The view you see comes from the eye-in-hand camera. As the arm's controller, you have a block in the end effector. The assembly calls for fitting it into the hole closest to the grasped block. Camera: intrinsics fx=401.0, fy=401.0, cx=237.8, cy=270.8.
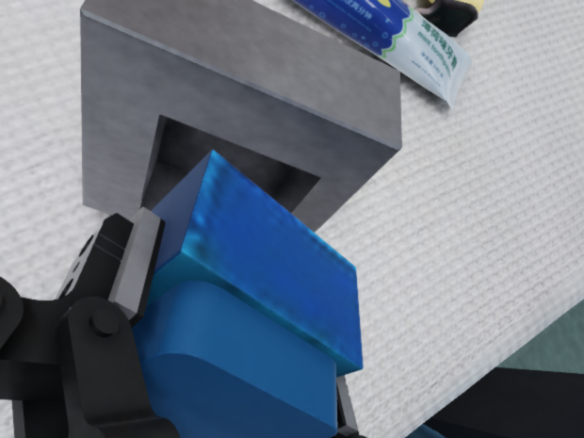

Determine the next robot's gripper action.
Swing the block's tail end 12 degrees away from the camera, pivoting on its leading end. Turn it 20 degrees counterclockwise, as seen from its tail end. Shift the block 8.3 mm left and 20.0 mm away from the camera. Then guide it straight in.
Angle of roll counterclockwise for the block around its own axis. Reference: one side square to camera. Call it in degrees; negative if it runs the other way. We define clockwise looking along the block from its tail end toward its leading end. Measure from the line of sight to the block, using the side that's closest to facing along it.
-32
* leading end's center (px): (226, 260)
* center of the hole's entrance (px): (218, 196)
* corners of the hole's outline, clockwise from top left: (159, 114), (321, 177), (258, 251), (138, 211)
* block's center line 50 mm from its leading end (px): (197, 395)
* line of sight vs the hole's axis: 53 degrees
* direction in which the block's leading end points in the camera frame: [0.14, -0.76, 0.64]
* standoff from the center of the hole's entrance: 41.6 mm
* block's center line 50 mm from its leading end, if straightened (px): (194, 405)
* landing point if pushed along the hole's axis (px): (245, 171)
